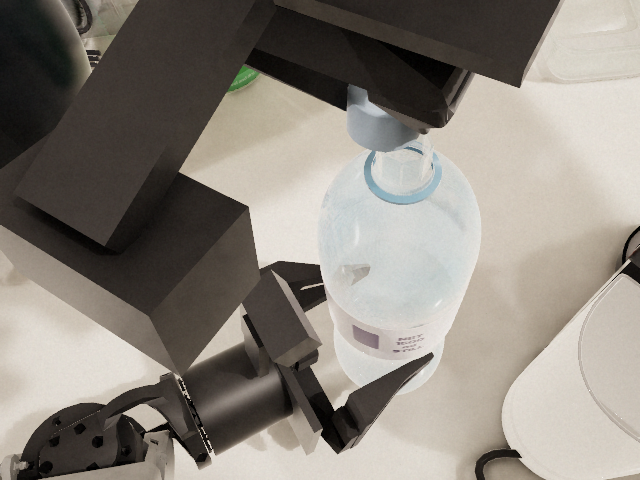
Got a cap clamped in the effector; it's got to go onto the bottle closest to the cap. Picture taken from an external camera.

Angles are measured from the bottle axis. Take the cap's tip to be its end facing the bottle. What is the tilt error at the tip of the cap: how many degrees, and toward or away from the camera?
6° toward the camera

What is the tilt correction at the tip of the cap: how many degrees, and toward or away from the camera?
6° away from the camera

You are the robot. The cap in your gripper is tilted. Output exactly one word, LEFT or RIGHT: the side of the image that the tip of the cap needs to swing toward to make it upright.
RIGHT

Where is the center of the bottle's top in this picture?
[404, 142]

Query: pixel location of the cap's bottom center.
[383, 123]

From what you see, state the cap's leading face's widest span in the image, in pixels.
76

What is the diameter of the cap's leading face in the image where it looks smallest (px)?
54

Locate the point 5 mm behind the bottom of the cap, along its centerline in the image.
[384, 113]

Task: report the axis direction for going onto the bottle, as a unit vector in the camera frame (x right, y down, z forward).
[0.09, 0.46, 0.88]

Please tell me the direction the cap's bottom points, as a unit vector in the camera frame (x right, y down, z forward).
[0.03, 0.55, 0.83]

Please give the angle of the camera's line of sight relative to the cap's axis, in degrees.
46

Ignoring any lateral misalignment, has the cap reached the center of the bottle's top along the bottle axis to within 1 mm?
No

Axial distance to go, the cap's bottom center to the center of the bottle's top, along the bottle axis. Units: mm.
11.1 mm

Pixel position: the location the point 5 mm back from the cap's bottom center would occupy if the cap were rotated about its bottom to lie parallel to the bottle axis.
[383, 114]

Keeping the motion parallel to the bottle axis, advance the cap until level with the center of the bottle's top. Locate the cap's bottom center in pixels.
[383, 142]
